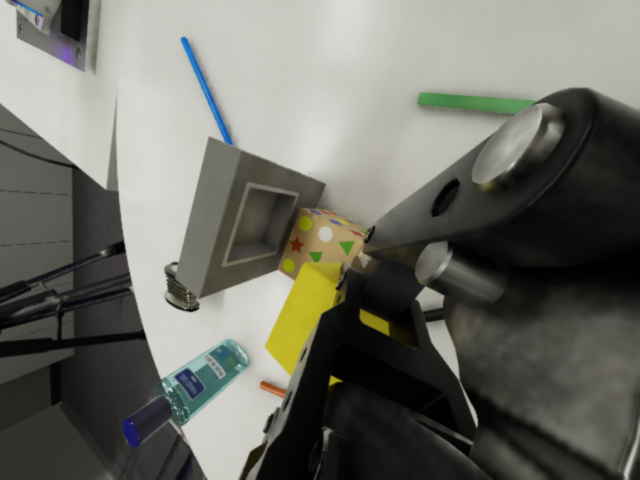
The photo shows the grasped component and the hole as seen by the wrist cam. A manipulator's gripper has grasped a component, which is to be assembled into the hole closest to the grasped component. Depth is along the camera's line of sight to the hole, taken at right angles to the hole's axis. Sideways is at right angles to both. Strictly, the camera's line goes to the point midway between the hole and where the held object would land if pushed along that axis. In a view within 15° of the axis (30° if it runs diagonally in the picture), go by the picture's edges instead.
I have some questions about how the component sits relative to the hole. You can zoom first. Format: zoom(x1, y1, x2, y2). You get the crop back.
zoom(120, 130, 400, 410)
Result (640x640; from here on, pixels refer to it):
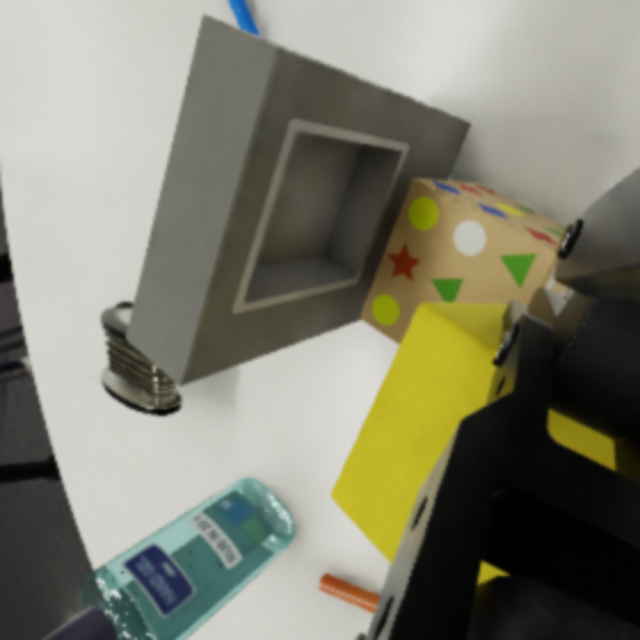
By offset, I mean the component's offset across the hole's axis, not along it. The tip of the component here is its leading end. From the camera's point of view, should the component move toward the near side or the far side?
Toward the far side.
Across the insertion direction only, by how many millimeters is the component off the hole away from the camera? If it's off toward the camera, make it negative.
-3.0 mm
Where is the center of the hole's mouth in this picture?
[331, 219]
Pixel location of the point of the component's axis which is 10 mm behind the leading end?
[464, 408]
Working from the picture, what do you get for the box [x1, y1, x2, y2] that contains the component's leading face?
[325, 299, 514, 497]
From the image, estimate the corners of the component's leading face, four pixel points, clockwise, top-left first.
[418, 299], [514, 302], [444, 442], [325, 497]
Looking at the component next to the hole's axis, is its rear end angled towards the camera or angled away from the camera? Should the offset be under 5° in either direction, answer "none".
towards
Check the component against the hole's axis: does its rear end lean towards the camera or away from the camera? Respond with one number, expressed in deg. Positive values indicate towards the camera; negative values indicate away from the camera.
10
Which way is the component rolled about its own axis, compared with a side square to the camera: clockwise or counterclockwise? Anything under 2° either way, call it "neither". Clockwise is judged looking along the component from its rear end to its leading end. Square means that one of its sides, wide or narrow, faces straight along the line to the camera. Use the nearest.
counterclockwise
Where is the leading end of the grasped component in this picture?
[434, 385]
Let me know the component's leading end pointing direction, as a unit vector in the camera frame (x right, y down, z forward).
[-0.76, -0.43, 0.49]
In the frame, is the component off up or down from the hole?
down
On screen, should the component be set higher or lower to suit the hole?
higher
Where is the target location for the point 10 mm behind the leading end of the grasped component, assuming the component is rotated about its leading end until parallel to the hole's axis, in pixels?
[466, 407]
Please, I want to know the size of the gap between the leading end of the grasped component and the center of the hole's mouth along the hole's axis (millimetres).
56.1 mm
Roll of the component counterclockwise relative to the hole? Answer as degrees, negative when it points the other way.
-7
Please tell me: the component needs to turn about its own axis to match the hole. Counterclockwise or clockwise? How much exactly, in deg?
counterclockwise, 7°
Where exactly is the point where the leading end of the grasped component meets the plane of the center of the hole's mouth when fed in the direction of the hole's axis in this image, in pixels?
[281, 281]
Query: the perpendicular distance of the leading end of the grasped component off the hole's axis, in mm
24.1 mm
